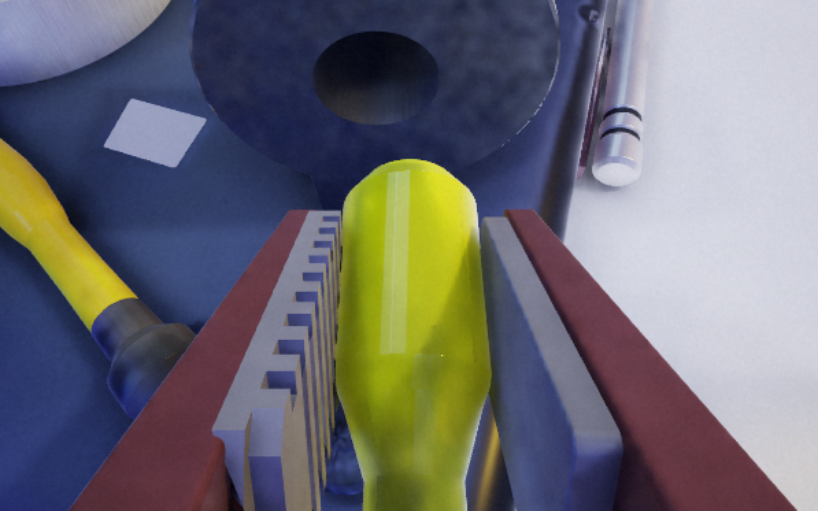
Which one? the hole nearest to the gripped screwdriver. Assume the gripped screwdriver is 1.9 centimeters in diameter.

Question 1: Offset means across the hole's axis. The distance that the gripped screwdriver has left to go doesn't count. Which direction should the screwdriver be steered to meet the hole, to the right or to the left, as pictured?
It should be steered to the left.

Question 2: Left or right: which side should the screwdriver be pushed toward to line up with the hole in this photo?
left

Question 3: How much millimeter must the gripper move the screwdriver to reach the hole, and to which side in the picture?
5 mm to the left

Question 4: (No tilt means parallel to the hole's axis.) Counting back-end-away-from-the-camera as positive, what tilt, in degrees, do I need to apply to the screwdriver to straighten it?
3 degrees

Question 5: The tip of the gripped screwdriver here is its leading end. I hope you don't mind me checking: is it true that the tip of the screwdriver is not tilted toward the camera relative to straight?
Yes

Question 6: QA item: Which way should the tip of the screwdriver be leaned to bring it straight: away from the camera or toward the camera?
The tip should be leaned 3° toward the camera.
